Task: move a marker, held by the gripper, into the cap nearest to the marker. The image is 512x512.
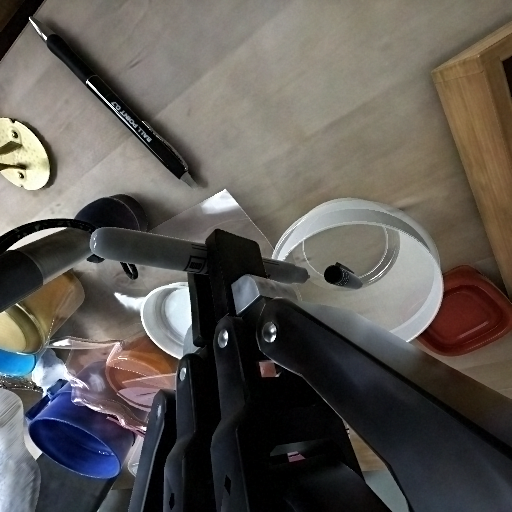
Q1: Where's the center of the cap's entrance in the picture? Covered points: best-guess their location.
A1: (332, 274)

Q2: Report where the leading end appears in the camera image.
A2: (309, 276)

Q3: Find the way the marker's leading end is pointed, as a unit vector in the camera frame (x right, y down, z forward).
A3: [0.74, 0.15, 0.65]

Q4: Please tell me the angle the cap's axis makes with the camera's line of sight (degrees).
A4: 23.8 degrees

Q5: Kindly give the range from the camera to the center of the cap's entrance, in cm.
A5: 18.3 cm

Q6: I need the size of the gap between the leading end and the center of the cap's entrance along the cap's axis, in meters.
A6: 0.034 m

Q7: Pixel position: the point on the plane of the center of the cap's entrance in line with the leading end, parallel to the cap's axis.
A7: (333, 284)

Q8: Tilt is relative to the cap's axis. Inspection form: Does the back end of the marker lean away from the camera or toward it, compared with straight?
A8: The back end leans 9.0° away from the camera.

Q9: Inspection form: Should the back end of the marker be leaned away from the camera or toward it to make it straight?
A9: The back end should be leaned 9.0° toward the camera.

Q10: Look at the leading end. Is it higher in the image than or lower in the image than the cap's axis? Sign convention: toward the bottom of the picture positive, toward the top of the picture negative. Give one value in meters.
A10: 0.006

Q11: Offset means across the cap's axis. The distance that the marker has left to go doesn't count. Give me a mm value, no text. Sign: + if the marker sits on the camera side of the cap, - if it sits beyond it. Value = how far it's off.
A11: 3

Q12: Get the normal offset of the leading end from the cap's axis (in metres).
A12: 0.007 m
